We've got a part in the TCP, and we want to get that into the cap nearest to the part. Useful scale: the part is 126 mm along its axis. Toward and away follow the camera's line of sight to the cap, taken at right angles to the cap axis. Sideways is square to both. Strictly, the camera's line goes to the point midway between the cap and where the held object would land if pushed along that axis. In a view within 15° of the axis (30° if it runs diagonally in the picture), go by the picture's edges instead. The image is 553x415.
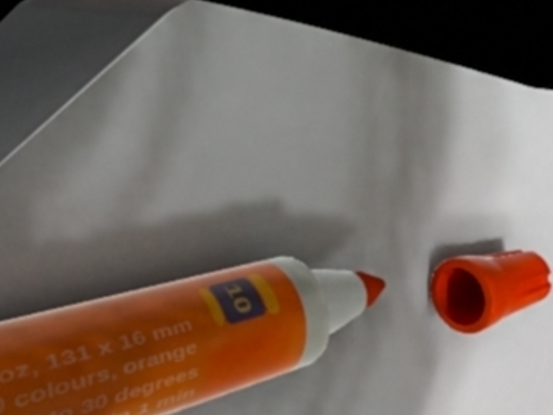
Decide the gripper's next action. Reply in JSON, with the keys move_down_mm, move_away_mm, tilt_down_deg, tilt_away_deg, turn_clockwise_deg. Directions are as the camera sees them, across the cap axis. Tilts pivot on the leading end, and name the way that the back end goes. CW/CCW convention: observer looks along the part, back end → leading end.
{"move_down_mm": 5.8, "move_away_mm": 5.4, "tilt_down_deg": -1, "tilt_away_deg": -3, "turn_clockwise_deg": 0}
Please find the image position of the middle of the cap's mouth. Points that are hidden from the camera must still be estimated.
(460, 296)
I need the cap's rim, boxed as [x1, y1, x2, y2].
[436, 267, 484, 325]
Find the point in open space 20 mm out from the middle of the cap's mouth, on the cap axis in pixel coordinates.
(398, 315)
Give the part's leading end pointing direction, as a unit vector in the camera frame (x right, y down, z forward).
[0.77, 0.02, 0.64]
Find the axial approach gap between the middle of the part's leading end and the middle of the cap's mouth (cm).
2.78 cm
